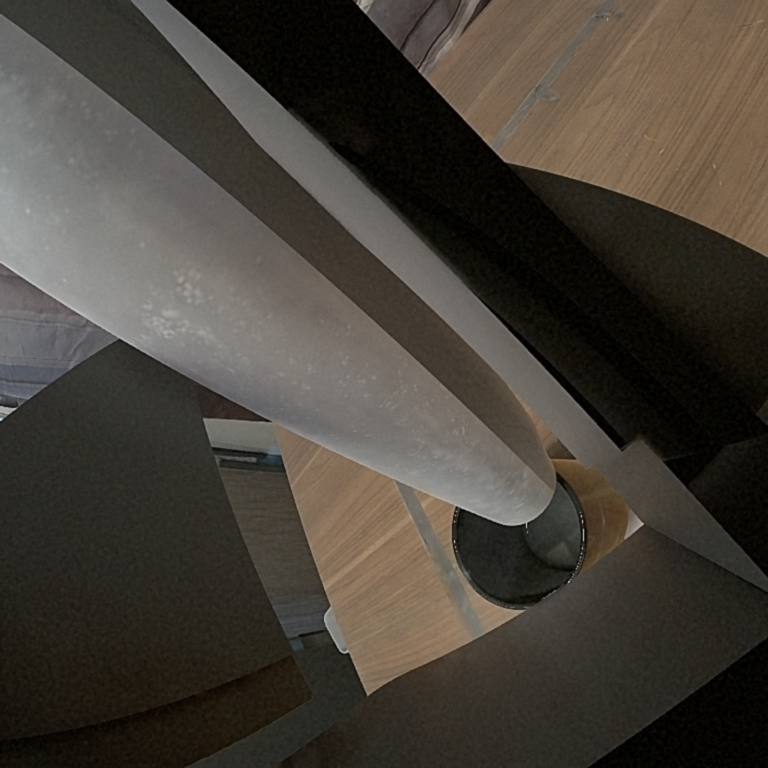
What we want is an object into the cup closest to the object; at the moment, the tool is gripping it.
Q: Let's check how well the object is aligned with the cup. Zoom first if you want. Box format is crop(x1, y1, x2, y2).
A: crop(240, 240, 710, 710)
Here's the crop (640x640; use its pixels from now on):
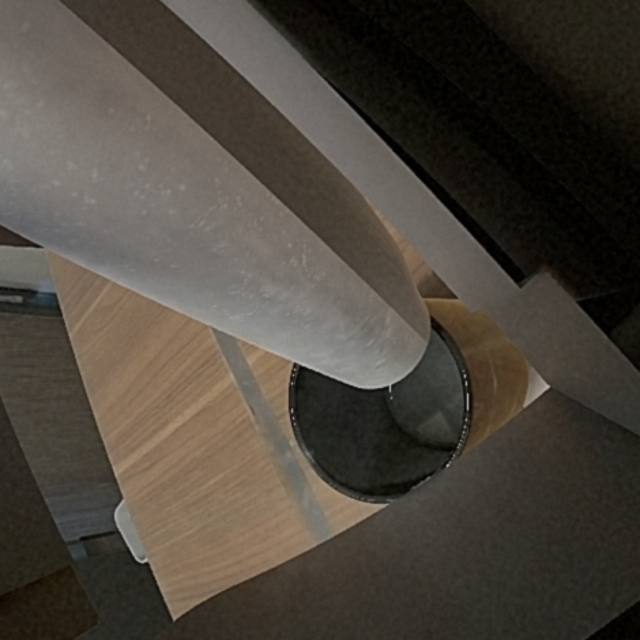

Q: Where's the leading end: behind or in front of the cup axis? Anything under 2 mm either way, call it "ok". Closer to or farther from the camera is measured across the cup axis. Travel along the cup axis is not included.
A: in front

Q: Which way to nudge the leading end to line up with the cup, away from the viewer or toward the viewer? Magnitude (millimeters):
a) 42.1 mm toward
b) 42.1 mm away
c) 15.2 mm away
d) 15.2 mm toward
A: c

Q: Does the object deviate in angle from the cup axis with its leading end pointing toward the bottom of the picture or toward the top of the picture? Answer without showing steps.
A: down

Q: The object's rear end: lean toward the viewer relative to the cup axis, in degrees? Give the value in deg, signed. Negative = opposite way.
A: 14

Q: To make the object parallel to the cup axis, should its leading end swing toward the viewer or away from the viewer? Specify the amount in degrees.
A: 14 deg toward
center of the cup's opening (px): (370, 403)
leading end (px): (374, 331)
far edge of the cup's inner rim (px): (292, 412)
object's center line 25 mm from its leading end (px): (354, 316)
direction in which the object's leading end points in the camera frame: [0.57, 0.43, 0.70]
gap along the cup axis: 14.3 mm
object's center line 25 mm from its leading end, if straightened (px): (341, 333)
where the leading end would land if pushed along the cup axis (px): (391, 330)
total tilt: 19 deg
